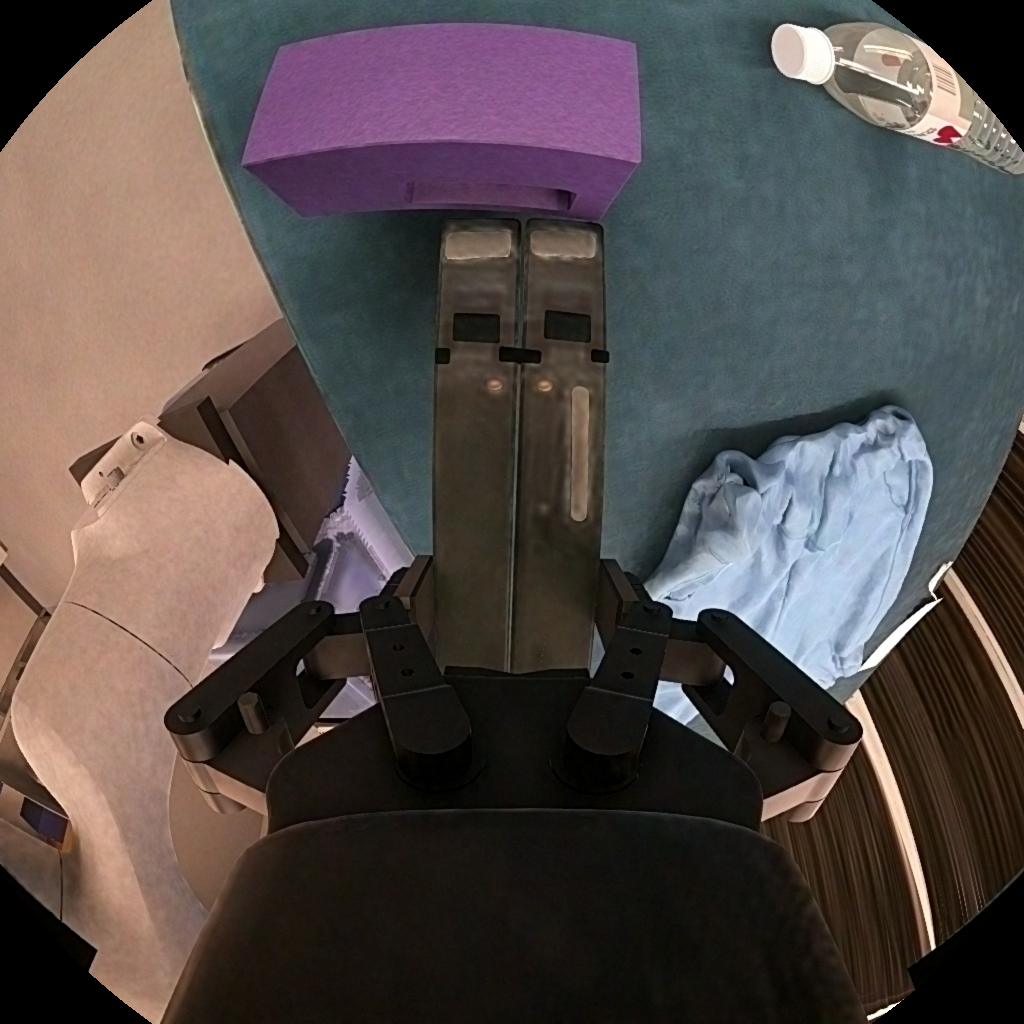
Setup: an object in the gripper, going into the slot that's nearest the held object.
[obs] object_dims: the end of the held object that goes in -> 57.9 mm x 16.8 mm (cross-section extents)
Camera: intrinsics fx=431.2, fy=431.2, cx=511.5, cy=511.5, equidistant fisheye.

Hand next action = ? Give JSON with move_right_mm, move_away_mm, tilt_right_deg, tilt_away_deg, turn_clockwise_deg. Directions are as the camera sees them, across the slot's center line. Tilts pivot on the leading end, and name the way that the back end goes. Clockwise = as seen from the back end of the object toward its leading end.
{"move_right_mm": -13.5, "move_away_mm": -15.1, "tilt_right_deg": -2, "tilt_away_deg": 7, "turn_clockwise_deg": 4}

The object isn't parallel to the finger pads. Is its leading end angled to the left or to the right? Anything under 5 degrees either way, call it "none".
none

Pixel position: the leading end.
(523, 225)

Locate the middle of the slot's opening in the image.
(487, 194)

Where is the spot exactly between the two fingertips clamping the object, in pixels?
(515, 584)

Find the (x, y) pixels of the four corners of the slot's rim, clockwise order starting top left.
(396, 183), (578, 191), (568, 211), (405, 203)

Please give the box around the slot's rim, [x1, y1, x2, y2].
[396, 183, 578, 211]

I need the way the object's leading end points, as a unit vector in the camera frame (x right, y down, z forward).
[0.03, -0.99, -0.15]

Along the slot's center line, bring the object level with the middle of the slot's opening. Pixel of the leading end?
(523, 213)

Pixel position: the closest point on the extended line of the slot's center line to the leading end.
(485, 206)
